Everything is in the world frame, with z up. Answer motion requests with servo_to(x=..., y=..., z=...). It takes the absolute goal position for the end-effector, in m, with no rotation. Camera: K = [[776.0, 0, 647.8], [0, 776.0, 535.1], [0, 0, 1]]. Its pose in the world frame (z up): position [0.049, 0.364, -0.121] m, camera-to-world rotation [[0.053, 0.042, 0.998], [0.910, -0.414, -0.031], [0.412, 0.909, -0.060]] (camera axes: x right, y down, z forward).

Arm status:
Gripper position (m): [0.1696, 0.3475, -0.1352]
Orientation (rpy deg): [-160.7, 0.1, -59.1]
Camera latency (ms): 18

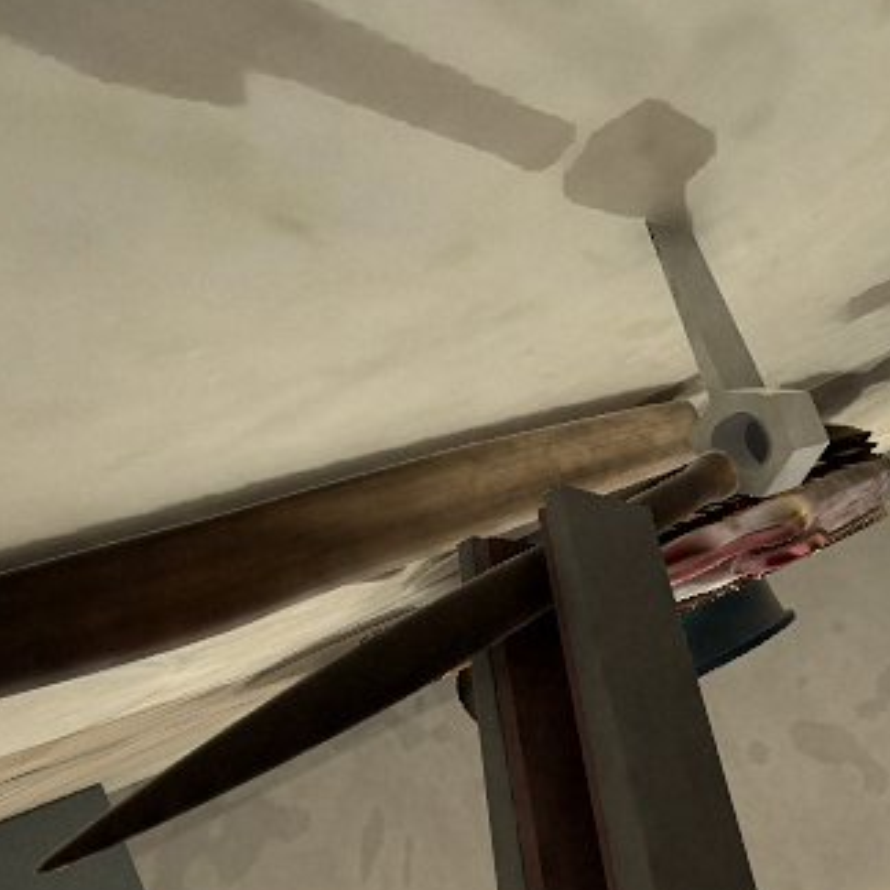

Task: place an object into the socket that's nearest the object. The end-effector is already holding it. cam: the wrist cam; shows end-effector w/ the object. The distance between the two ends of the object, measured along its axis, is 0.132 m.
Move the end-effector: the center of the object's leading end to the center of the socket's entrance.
servo_to(x=0.1737, y=0.3553, z=-0.1398)

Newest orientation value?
[-160.7, 0.1, -59.1]
